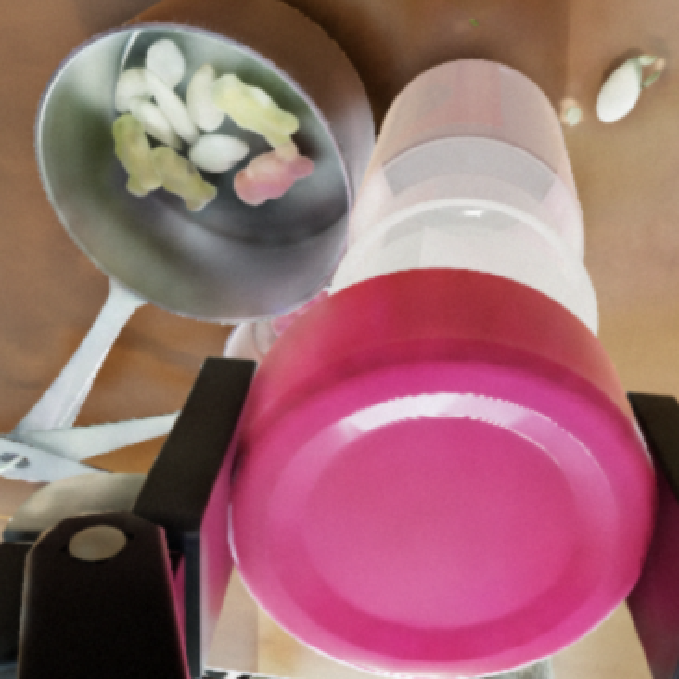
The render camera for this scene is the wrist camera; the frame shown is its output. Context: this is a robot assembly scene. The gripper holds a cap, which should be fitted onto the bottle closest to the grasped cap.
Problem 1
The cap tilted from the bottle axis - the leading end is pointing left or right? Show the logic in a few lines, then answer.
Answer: Leading end at (434, 440)
20 mm back along its center line: (441, 539)
If it were straight, that would be at (425, 545)
The difference has a component of 15.0 px right
At about 8.47 px/mm, that's 15.0 / 8.47 = 1.8 mm
Its rear end leans asin(1.8 / 20) = 5° that way, so its leading end points left
Final answer: Left
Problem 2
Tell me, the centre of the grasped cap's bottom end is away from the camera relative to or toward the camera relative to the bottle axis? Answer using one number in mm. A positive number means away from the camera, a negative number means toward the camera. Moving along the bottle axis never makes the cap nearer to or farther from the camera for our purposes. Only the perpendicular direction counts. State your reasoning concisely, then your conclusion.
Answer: Leading end at (434, 440), bottle at (459, 337)
Gap along the axis ≈ 41.0 mm
Pushed straight on, it lands at (447, 298)
Its miss has a component of 37.6 px toward the camera
Scale that way ≈ 4.71 px/mm
Offset = 37.6 / 4.71 = 8.0 mm
Final answer: -8.0
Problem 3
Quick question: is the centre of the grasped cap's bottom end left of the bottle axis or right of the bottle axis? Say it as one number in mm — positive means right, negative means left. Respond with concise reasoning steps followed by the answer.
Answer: Leading end at (434, 440), bottle at (459, 337)
Gap along the axis ≈ 41.0 mm
Pushed straight on, it lands at (447, 298)
Its miss has a component of 14.9 px left
Scale that way ≈ 5.46 px/mm
Offset = 14.9 / 5.46 = 2.7 mm
Final answer: -2.7
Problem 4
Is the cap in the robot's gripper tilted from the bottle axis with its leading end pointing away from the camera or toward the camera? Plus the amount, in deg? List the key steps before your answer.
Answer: If it were straight, the cap would be seen about 39° from end-on
It's seen about 36° from end-on
Its rear end leans 39 - 36 = 3° toward the camera, so its leading end points away from the camera
Final answer: Away, 3°
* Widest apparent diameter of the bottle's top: 263 px
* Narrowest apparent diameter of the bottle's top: 222 px
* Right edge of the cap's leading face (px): (623, 445)
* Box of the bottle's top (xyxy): [330, 215, 592, 441]
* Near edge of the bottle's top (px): (468, 214)
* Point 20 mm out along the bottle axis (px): (455, 400)
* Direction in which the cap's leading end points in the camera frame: [0.01, -0.47, 0.88]
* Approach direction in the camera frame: [0.10, -0.51, 0.85]
